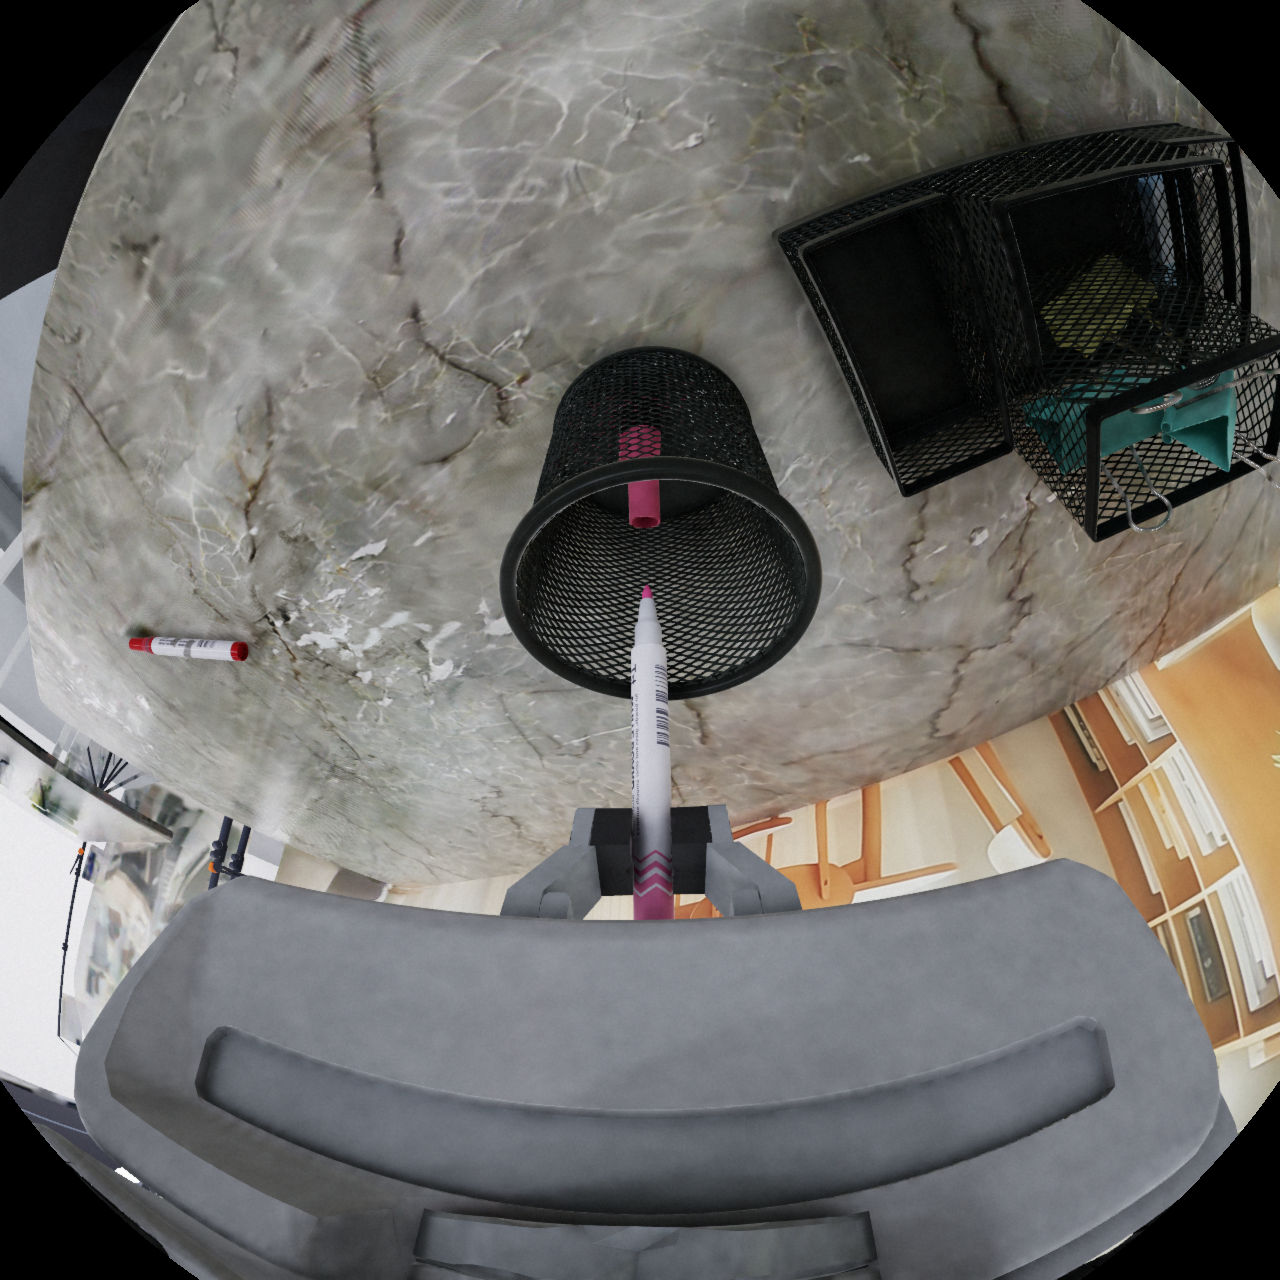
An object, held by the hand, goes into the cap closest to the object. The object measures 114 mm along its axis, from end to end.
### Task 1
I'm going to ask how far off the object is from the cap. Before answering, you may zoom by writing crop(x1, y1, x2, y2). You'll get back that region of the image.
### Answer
crop(540, 490, 770, 720)
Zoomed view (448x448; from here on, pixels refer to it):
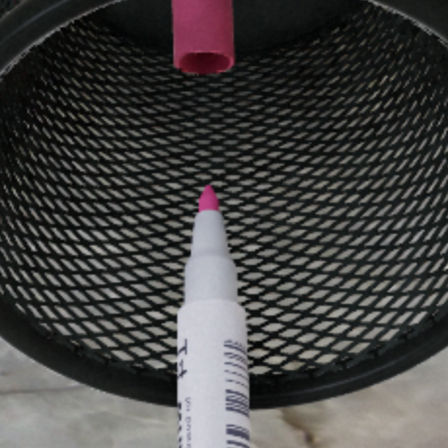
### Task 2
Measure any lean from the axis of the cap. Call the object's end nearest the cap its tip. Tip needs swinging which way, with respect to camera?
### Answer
Toward the camera.
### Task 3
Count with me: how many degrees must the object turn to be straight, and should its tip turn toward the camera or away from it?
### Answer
17 degrees, toward the camera.
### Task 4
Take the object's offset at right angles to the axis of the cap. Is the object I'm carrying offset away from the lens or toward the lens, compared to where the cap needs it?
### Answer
It's offset toward the lens.
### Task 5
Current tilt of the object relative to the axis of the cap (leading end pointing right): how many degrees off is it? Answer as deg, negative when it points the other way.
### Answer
0
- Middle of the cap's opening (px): (204, 62)
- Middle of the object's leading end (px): (208, 186)
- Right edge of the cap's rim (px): (230, 62)
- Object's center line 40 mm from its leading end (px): (213, 407)
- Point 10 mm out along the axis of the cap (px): (206, 115)
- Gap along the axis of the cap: 23.3 mm
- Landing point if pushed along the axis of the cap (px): (204, 59)
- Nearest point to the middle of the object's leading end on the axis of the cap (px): (208, 188)
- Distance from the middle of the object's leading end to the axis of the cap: 1.5 mm
